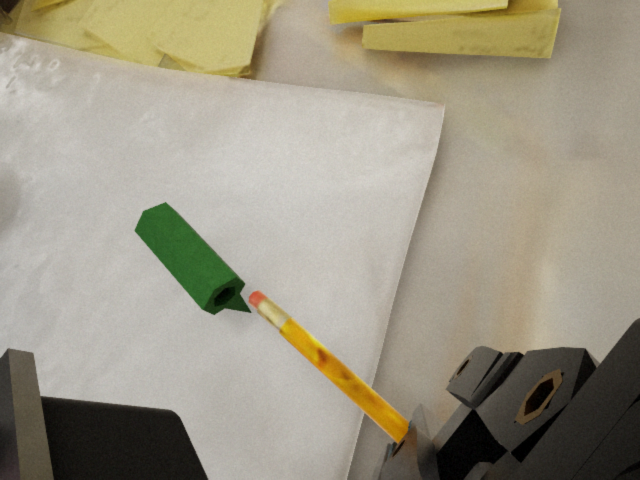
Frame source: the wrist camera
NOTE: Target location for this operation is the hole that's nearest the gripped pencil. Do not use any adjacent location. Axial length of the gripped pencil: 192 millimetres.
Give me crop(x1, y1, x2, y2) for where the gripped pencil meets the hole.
crop(180, 250, 300, 370)
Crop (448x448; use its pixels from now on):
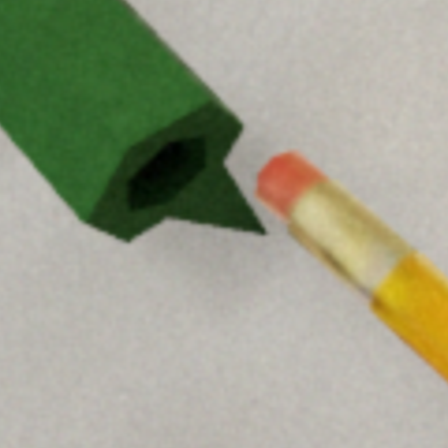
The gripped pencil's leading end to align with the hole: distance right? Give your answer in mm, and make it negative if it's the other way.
-8.5
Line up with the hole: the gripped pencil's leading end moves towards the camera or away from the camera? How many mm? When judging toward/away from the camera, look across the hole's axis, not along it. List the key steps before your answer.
Leading end at (270, 168), hole at (168, 173)
Gap along the axis ≈ 8.2 mm
Pushed straight in, it lands at (224, 119)
Its miss has a component of 2.5 px towards the camera
Scale that way ≈ 4.04 px/mm
Offset = 2.5 / 4.04 = 0.6 mm
So: away, 0.6 mm
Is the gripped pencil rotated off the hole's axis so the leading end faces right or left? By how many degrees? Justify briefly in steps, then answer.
Leading end at (270, 168)
20 mm back along its center line: (401, 287)
If it were straight, that would be at (390, 294)
The difference has a component of 13.2 px right
At about 9.73 px/mm, that's 13.2 / 9.73 = 1.4 mm
Its back end leans asin(1.4 / 20) = 4° that way, so its leading end points left
So: left, 4 deg
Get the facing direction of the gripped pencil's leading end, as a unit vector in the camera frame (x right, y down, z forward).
[-0.74, -0.59, 0.32]
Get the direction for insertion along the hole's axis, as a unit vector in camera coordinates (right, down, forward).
[-0.69, -0.61, 0.39]
